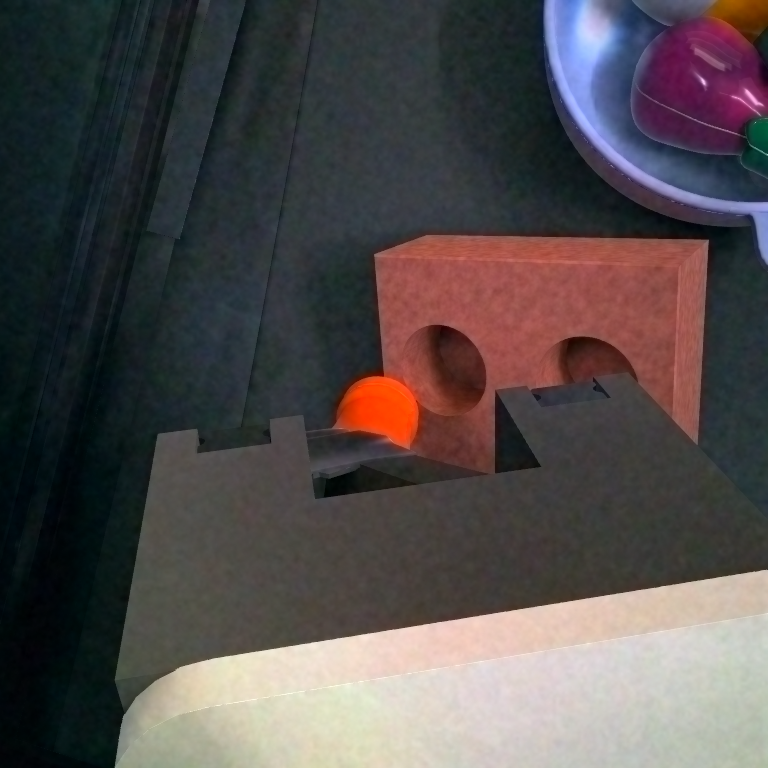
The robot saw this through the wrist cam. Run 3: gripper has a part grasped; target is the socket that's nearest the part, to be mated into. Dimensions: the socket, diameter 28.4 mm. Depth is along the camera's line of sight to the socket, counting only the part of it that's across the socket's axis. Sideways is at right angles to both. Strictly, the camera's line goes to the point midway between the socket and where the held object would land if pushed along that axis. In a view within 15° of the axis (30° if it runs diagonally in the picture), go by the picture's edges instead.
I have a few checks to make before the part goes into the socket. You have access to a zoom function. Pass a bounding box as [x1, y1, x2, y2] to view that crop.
[290, 250, 530, 490]
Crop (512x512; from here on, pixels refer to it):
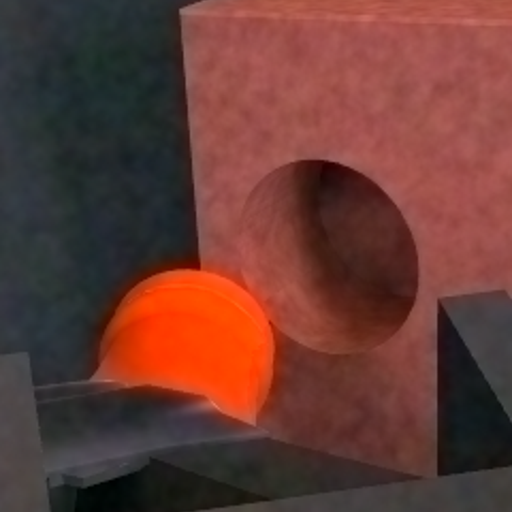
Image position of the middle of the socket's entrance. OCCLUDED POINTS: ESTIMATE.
[325, 258]
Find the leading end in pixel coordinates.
[193, 340]
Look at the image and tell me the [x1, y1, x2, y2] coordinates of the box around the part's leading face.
[112, 266, 274, 411]
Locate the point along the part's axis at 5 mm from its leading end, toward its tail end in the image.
[186, 360]
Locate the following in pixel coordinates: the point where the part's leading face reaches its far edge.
[135, 385]
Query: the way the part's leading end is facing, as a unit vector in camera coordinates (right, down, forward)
[0.15, -0.46, 0.88]
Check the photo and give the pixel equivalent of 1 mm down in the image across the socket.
7.2
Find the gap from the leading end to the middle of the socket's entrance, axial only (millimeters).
37 mm
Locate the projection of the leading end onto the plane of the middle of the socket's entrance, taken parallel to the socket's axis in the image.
[331, 249]
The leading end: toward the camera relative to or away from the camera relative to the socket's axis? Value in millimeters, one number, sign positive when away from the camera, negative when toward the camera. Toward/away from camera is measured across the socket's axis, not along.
-2
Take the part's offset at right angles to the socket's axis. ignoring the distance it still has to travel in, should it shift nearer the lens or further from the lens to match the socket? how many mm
further from the lens, 2 mm
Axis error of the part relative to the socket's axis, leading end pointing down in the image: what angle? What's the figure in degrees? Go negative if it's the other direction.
-19
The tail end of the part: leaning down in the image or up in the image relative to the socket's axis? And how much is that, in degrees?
down, 19°
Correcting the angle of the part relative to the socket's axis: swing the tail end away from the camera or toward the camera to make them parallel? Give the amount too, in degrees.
away, 14°
